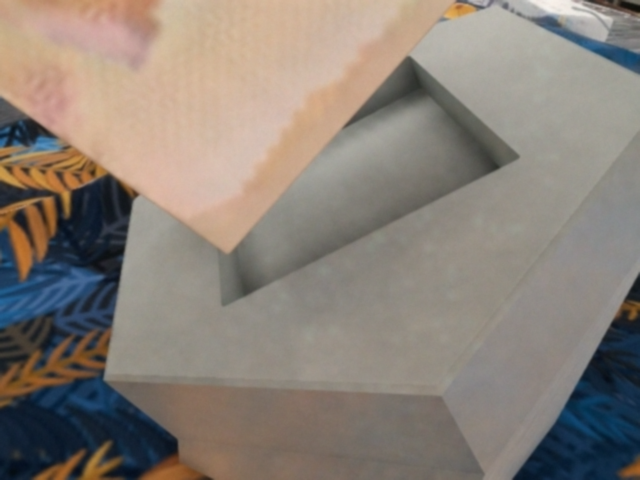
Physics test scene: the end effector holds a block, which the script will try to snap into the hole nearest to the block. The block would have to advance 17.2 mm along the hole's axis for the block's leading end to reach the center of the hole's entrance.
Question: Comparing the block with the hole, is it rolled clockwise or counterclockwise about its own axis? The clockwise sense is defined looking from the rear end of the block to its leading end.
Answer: counterclockwise
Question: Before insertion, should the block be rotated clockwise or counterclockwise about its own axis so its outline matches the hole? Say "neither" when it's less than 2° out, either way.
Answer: clockwise
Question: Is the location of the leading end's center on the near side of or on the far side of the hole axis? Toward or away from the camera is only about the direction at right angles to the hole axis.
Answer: far side
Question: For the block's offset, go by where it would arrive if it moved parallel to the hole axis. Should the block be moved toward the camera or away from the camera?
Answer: toward the camera
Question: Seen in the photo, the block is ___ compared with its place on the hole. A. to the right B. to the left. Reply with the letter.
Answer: A
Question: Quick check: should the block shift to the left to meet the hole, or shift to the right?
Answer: It should shift to the left.
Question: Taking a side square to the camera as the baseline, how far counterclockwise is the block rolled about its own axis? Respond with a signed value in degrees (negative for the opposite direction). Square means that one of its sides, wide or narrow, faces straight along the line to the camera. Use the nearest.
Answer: 4
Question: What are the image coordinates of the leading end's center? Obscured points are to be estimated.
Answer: (300, 92)
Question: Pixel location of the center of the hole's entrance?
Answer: (331, 159)
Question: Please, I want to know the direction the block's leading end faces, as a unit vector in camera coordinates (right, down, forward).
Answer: [0.68, 0.55, 0.49]
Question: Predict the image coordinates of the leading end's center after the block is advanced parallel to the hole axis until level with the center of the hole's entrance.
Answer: (333, 156)
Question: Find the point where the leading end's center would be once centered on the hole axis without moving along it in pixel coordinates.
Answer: (298, 96)
